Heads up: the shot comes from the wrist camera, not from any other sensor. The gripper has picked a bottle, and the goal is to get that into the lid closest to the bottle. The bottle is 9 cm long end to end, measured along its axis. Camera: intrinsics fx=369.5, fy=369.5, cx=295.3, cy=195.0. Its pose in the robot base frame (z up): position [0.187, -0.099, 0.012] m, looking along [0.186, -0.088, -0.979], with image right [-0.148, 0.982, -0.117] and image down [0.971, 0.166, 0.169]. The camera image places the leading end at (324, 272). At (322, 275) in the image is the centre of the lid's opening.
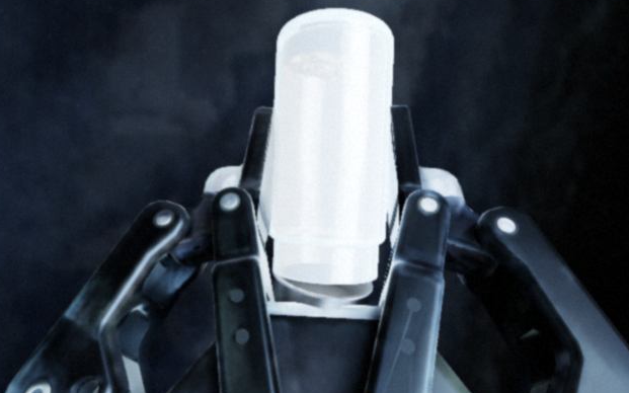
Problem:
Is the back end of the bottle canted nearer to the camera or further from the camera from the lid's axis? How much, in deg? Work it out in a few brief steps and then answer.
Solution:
If it were straight, the bottle would be seen about 69° from end-on
It's seen about 78° from end-on
Its back end leans 78 - 69 = 9° further from the camera, so its leading end points nearer to the camera
=> 9 degrees further
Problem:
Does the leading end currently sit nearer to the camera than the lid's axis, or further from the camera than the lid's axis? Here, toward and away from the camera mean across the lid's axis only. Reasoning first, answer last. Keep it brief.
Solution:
Leading end at (324, 272), lid at (322, 275)
Gap along the axis ≈ 10.2 mm
Pushed straight in, it lands at (320, 297)
Its miss has a component of 22.4 px nearer to the camera
Scale that way ≈ 0.99 px/mm
Offset = 22.4 / 0.99 = 22.6 mm
=> Nearer
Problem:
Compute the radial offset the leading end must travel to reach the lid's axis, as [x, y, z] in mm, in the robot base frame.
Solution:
[0.2, -0.1, -22.6]
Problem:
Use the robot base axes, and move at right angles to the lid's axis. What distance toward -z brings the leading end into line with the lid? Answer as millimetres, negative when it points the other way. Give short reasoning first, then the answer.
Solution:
Move to the right ≈ -0.6 mm, along [0.00, 1.00, 0.02]
Move further from the camera ≈ 22.6 mm, along [0.01, 0.02, -1.00]
z: -0.6 × 0.02 + 22.6 × -1.0 = -22.6 mm
=> 22.6
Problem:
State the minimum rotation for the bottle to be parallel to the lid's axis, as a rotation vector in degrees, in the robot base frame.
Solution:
[0, 9, -7]
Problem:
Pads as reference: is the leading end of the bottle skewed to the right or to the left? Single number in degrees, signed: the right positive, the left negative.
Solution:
-1
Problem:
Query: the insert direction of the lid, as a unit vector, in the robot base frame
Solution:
[1.00, 0.00, 0.01]
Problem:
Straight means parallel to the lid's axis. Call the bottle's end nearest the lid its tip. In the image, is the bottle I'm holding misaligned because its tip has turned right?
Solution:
Yes
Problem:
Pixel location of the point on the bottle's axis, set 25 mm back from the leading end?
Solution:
(327, 205)
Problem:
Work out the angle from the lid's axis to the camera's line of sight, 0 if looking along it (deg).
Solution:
68
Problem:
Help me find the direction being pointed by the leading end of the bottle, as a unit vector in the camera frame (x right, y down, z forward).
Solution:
[-0.04, 1.00, 0.01]
